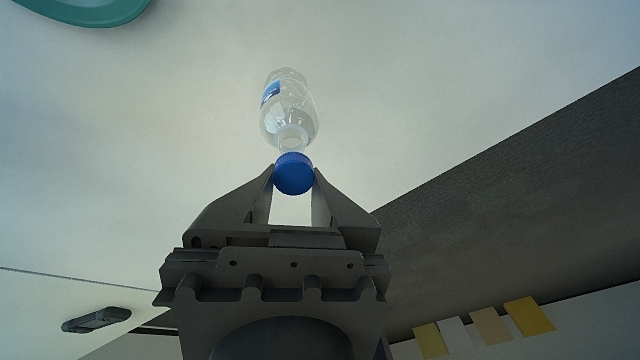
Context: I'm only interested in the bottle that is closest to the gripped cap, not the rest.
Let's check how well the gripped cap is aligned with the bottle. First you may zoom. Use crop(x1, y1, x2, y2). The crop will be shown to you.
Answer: crop(240, 100, 340, 200)
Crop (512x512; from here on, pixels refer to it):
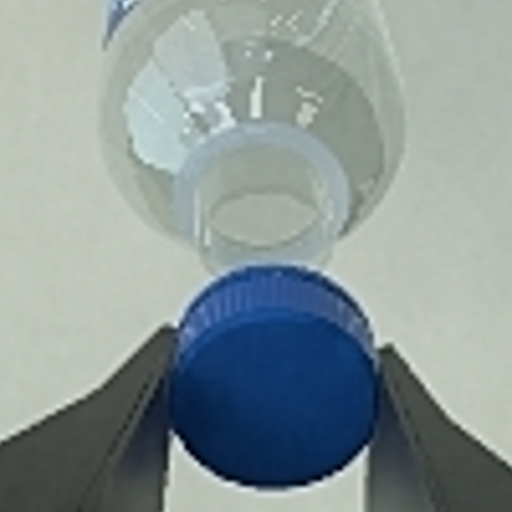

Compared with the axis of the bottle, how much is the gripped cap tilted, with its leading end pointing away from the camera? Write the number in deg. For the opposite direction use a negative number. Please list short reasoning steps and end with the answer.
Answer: Leading end at (275, 355)
10 mm back along its center line: (275, 389)
If it were straight, that would be at (279, 401)
The difference has a component of 10.9 px toward the camera
At about 5.08 px/mm, that's 10.9 / 5.08 = 2.1 mm
Its back end leans asin(2.1 / 10) = 12° that way, so its leading end points away from the camera
Final answer: 12

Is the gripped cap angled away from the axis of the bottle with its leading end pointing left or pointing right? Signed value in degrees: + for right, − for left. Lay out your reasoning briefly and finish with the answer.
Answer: Leading end at (275, 355)
10 mm back along its center line: (275, 389)
If it were straight, that would be at (279, 401)
The difference has a component of 2.6 px left
At about 7.03 px/mm, that's 2.6 / 7.03 = 0.4 mm
Its back end leans asin(0.4 / 10) = 2° that way, so its leading end points right
Final answer: 2

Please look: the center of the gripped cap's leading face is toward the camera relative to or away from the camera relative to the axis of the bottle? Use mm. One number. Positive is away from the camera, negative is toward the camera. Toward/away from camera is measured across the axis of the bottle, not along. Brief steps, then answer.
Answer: Leading end at (275, 355), bottle at (266, 242)
Gap along the axis ≈ 32.2 mm
Pushed straight on, it lands at (264, 232)
Its miss has a component of 10.6 px toward the camera
Scale that way ≈ 4.82 px/mm
Offset = 10.6 / 4.82 = 2.2 mm
Final answer: -2.2
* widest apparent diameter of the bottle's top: 139 px
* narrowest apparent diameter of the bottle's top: 113 px
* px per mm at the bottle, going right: 5.8
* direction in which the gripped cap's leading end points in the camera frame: [-0.11, -0.53, 0.84]
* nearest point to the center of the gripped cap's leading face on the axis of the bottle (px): (277, 366)
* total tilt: 13 deg
